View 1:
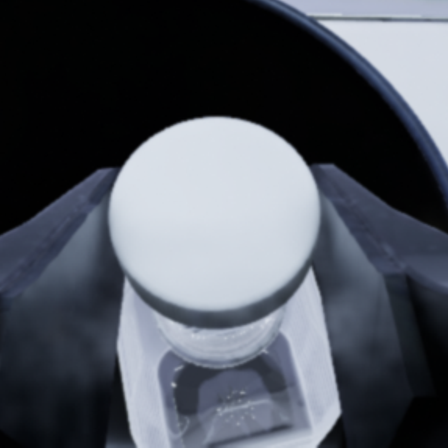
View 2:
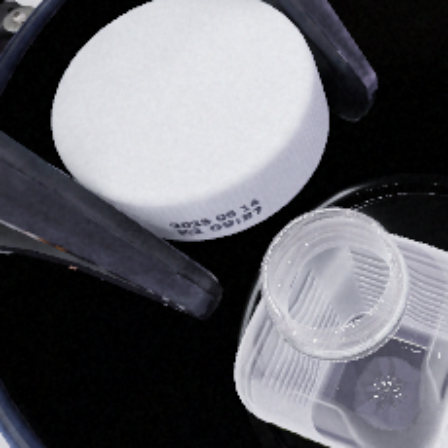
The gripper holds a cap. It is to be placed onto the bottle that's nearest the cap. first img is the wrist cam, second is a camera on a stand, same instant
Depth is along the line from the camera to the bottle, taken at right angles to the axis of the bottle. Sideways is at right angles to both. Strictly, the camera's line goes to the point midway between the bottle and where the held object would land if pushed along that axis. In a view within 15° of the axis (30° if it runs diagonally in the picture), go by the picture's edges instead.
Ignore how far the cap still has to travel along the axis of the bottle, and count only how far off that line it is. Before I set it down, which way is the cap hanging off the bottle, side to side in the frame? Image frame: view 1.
Right

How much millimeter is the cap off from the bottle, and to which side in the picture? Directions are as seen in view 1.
1.7 mm to the right

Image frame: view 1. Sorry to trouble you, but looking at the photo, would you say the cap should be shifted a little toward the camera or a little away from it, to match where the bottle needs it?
away

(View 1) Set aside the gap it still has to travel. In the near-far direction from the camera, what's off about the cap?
It's too near the camera.

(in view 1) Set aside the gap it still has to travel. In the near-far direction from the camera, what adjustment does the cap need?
Move it farther from the camera.
